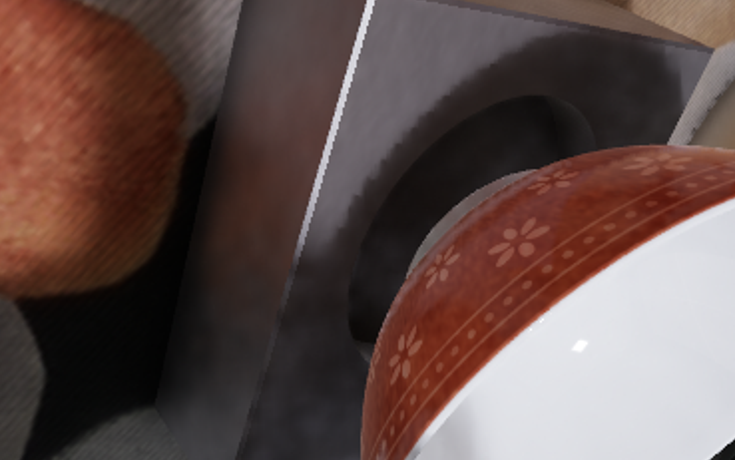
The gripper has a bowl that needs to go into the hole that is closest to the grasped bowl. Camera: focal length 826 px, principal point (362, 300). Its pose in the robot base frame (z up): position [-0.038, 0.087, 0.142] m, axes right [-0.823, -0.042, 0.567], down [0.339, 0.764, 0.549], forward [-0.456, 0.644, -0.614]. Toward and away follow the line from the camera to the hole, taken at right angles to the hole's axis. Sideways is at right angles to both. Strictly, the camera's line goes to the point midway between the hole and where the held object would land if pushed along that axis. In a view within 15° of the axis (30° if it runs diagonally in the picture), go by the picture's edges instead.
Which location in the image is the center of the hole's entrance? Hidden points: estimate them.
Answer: (481, 247)

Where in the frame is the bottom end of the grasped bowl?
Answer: (493, 253)

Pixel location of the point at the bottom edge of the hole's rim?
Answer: (383, 371)

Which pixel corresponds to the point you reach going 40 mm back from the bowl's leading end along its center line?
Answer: (606, 386)

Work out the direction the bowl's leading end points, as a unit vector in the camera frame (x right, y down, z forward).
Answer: [-0.45, -0.68, 0.58]

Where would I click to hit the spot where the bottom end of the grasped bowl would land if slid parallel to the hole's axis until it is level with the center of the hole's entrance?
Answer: (475, 238)

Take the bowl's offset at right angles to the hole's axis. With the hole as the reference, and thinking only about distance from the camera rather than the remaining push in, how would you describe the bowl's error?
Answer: Closer to the camera than the target

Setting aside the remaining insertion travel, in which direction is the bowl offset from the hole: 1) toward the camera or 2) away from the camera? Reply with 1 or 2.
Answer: 1

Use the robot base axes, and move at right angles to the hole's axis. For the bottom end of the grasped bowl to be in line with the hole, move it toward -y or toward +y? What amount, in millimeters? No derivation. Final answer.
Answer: +y, 3 mm

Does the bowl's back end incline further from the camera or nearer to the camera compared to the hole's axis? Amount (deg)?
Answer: 0°

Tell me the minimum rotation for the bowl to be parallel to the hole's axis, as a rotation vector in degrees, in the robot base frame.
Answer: [7, -7, 0]

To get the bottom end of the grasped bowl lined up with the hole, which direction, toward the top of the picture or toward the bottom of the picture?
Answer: Down

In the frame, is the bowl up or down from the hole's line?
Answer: It's up from the line in the frame.

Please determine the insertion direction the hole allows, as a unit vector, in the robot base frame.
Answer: [0.00, 0.00, -1.00]

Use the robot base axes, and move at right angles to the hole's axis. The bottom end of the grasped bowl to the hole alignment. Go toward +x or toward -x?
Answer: -x

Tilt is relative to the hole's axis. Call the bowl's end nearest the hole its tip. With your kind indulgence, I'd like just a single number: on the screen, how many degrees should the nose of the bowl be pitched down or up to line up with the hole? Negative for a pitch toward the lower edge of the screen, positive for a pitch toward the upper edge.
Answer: -10°

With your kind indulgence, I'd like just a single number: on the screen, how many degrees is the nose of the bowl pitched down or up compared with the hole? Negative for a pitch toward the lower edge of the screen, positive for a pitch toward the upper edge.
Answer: +10°
